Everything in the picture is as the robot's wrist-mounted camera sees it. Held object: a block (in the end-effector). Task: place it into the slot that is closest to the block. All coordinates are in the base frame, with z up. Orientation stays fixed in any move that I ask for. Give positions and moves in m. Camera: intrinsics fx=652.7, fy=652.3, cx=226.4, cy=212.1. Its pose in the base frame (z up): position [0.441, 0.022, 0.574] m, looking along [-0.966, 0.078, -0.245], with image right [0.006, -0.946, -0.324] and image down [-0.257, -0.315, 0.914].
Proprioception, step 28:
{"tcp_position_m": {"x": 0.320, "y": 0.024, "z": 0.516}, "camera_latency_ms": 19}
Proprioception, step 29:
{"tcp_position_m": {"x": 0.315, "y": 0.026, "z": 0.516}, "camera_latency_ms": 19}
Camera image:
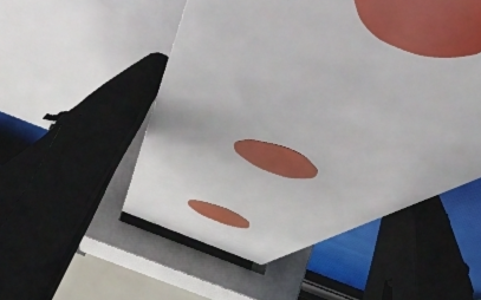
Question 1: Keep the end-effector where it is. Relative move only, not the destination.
{"x": 0.000, "y": 0.000, "z": 0.000}
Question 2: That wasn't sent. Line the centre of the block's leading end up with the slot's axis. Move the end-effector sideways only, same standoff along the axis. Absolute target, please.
{"x": 0.315, "y": 0.024, "z": 0.517}
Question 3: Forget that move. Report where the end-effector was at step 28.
{"x": 0.320, "y": 0.024, "z": 0.516}
